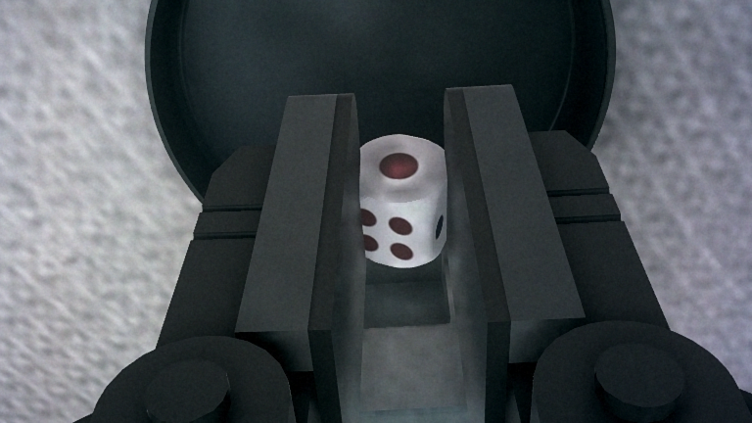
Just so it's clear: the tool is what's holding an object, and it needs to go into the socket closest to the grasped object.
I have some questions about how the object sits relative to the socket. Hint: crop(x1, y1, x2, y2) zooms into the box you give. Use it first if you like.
crop(210, 13, 620, 423)
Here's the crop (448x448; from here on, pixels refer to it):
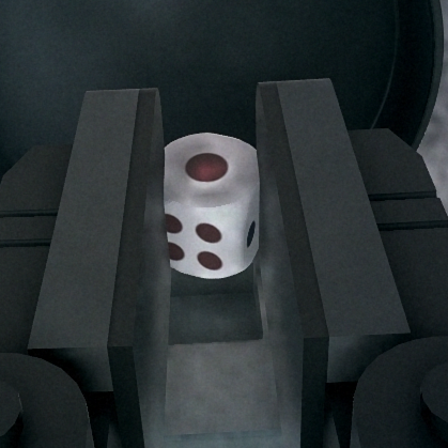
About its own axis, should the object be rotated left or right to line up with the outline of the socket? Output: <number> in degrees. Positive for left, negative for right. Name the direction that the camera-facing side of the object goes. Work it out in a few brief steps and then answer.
Across its leading end, its midline runs from (163, 229) to (257, 252)
Matched to the socket, that would run from (159, 244) to (260, 238)
So it's rolled about 23° left
Final answer: -23
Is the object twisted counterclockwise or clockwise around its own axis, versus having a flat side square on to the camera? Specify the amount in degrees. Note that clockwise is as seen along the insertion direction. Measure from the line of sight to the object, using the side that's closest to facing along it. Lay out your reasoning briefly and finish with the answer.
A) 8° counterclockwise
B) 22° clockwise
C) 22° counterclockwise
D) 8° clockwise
Across its leading end, its midline runs from (163, 229) to (257, 252)
Square to the camera, that would run from (159, 243) to (260, 238)
So it's rolled about 22° clockwise
Final answer: B
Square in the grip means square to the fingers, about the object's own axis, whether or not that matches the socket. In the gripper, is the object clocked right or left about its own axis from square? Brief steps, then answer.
Across its leading end, its midline runs from (163, 229) to (257, 252)
Square in the fingers, that would run from (159, 243) to (260, 239)
So it's rolled about 21° left
Final answer: left
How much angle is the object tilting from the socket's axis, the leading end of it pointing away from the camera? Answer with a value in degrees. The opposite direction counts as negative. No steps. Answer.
-1
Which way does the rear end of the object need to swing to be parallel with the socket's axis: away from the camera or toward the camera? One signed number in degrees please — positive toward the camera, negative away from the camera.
+1
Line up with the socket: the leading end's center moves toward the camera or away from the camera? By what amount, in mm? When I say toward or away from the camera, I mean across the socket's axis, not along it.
away, 6.9 mm
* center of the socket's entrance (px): (210, 302)
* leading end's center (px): (209, 241)
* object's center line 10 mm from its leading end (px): (206, 174)
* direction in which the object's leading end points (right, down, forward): [0.05, 0.69, 0.72]
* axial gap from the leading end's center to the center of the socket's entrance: 19.7 mm
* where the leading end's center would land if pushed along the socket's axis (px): (214, 345)
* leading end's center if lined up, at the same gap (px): (205, 196)
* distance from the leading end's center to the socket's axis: 6.9 mm
